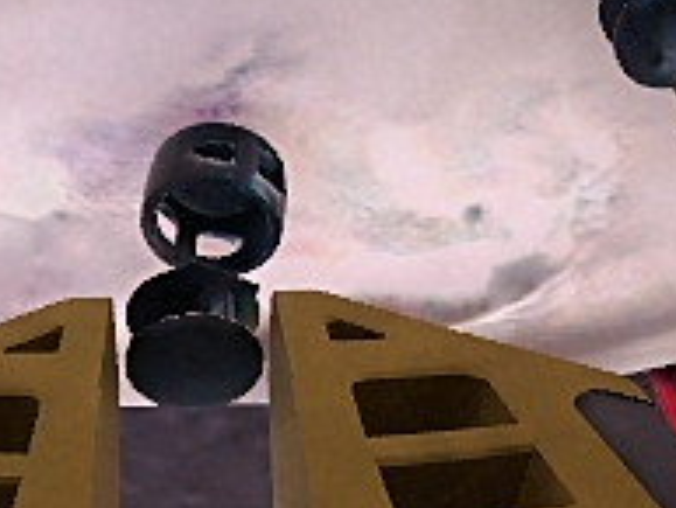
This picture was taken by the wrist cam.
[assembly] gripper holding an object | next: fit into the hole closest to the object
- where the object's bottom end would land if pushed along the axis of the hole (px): (207, 209)
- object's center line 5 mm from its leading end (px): (193, 350)

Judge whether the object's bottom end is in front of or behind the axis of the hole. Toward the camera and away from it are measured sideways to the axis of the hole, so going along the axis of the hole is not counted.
in front

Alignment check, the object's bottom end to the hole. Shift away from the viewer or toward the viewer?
away
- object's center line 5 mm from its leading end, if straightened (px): (186, 350)
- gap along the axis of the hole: 15.3 mm
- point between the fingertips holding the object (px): (192, 324)
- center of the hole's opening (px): (210, 231)

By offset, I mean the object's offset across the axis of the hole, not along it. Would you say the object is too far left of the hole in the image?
Yes

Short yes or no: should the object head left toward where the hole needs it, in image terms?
No
